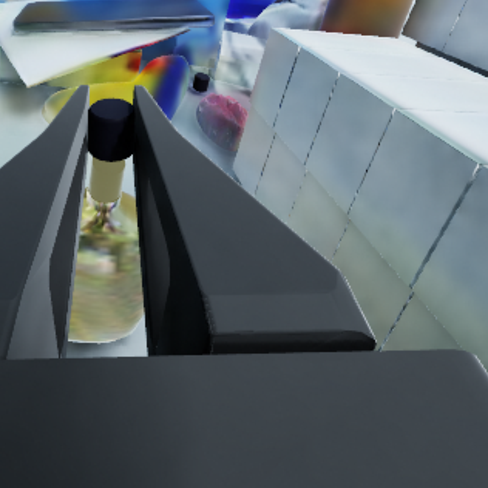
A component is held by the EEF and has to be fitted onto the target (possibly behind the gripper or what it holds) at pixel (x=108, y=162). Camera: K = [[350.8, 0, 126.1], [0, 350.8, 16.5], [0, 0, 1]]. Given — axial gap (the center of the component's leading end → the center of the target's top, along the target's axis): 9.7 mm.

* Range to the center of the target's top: 12.8 cm
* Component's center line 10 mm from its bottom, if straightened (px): (115,121)
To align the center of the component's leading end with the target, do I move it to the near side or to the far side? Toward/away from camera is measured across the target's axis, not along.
Far side
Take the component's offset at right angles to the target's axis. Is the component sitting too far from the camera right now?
No
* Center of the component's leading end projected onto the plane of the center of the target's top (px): (107,173)
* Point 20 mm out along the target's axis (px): (116,111)
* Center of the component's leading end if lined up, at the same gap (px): (112,138)
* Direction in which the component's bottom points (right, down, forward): [-0.03, 0.97, 0.23]
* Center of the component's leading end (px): (111,148)
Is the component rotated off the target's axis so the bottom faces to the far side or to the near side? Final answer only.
Near side
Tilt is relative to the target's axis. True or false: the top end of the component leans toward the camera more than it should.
False
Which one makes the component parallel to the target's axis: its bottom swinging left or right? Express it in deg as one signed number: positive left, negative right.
6.3
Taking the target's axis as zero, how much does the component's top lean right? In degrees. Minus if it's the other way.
-6.3
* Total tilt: 7.3 degrees
